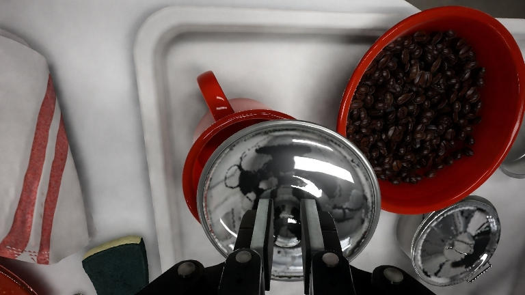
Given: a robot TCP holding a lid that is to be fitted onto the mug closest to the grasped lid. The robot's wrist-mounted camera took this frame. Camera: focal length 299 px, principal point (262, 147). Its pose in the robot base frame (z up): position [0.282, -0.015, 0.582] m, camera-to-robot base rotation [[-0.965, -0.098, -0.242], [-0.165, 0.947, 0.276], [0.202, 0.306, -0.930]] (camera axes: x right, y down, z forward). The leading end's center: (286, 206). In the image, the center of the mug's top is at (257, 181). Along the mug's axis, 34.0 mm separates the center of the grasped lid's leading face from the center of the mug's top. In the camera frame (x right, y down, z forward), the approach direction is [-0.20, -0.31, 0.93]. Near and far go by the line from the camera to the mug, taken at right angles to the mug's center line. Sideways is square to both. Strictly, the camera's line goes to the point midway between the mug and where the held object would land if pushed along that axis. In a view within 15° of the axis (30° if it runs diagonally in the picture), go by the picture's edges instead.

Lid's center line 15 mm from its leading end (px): (286, 222)
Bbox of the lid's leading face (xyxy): [198, 118, 379, 278]
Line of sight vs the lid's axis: 30°
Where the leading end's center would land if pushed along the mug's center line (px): (271, 180)
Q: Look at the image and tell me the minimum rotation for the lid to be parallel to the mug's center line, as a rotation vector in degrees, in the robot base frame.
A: [4, -16, 0]
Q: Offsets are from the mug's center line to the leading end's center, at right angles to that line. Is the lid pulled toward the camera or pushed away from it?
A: pushed
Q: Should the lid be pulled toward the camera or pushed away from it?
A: pulled
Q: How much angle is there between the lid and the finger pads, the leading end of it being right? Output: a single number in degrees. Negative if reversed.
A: 0
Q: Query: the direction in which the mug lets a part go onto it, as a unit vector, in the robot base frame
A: [0.00, 0.00, -1.00]
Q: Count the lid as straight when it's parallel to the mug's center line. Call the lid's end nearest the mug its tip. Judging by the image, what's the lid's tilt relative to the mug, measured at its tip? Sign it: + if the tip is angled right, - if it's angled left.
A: 15°
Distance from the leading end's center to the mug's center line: 9.0 mm
